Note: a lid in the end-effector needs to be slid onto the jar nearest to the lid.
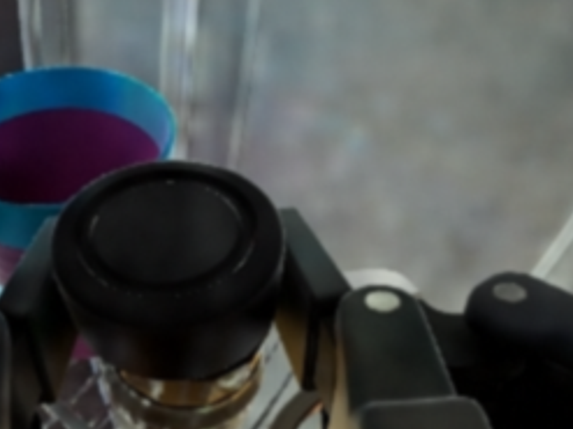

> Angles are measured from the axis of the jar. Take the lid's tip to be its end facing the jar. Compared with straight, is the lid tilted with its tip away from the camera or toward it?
It's tilted with its tip toward the camera.

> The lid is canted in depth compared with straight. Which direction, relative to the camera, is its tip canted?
Toward the camera

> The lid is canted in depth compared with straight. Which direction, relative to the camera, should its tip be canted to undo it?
Away from the camera

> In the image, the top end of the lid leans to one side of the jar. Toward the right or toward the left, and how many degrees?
Toward the left, 7°

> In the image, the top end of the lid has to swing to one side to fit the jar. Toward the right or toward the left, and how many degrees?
Toward the right, 7°

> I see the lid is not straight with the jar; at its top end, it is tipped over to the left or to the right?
It is tipped to the left.

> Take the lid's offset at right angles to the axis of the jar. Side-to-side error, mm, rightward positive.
-3.2 mm
